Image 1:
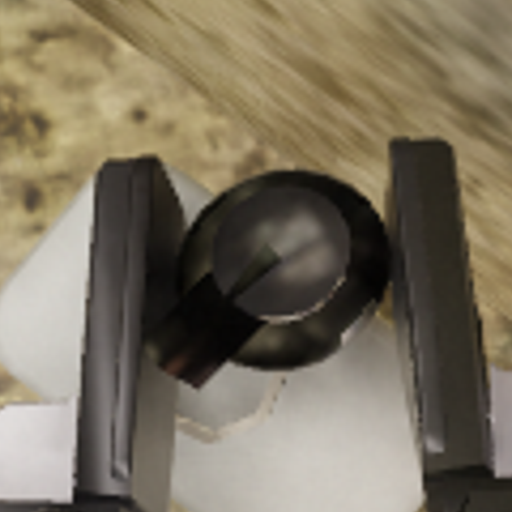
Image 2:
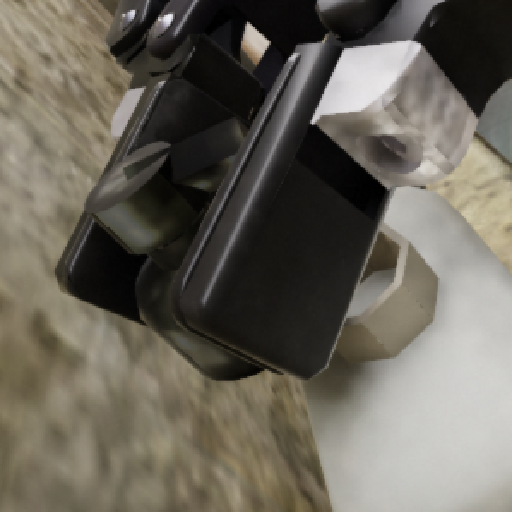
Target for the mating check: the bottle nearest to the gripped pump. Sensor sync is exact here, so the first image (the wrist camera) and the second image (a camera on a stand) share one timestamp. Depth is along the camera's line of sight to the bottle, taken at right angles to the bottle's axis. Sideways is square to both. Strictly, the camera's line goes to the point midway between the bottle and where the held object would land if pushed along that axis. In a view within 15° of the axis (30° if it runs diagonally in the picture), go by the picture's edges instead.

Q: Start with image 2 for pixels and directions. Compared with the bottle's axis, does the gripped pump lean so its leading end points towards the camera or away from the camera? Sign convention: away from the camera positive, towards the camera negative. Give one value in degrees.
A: 0

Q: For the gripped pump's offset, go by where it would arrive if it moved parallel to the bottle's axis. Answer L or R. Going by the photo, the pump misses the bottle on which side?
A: L

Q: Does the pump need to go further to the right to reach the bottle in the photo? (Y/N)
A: Y
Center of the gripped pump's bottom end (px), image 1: (285, 278)
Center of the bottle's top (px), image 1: (210, 366)
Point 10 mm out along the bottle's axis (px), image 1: (203, 363)
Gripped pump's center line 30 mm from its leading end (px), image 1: (279, 250)
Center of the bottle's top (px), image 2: (352, 274)
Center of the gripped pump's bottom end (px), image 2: (261, 314)
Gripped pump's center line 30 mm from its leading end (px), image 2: (127, 178)
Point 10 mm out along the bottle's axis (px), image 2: (314, 232)
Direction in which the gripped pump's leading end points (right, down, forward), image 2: [0.56, 0.71, 0.43]
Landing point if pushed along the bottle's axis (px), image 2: (273, 325)
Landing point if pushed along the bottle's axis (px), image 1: (285, 281)

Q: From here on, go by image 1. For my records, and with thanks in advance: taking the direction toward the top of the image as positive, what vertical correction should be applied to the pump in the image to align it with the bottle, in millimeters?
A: -11.0 mm
